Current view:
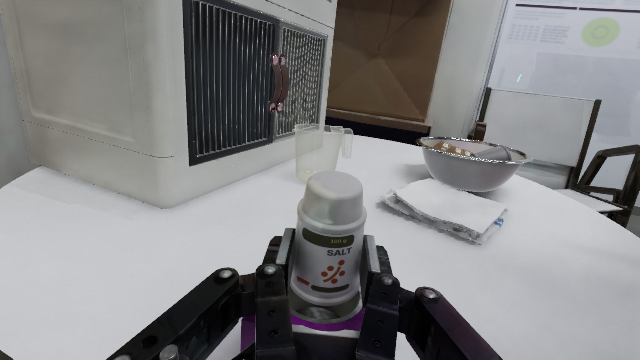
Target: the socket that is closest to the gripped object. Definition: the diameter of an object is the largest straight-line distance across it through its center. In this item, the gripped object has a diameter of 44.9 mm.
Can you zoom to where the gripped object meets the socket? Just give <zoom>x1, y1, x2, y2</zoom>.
<zoom>150, 110, 400, 360</zoom>
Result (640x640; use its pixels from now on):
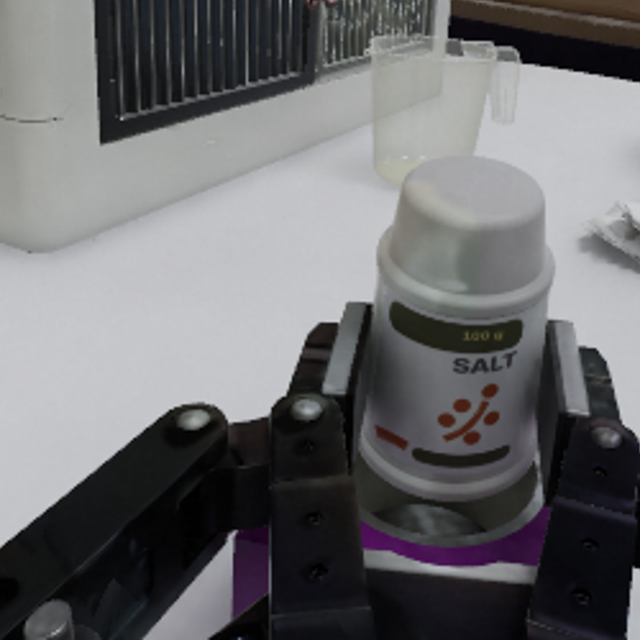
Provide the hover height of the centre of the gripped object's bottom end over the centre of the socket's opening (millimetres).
9 mm
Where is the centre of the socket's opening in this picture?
(437, 460)
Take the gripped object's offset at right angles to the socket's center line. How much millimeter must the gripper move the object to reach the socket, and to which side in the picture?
1 mm to the left
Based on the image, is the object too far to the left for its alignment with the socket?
No
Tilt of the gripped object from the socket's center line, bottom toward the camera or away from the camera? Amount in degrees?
Away, 8 deg
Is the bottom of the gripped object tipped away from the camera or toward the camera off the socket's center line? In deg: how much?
Away, 8 deg
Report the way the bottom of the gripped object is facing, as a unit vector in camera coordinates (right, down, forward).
[-0.08, 0.89, 0.45]
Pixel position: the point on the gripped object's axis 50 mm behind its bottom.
(466, 254)
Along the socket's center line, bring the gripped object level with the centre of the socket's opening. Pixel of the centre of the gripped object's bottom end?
(441, 461)
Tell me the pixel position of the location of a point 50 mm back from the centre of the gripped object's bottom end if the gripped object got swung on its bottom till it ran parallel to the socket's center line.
(470, 240)
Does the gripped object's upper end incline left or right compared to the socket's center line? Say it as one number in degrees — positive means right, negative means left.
0
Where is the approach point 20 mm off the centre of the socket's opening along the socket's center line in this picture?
(445, 391)
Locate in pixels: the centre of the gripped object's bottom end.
(445, 429)
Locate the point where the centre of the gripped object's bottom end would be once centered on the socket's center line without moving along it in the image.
(441, 429)
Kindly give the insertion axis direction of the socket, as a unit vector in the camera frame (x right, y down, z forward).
[-0.10, 0.94, 0.33]
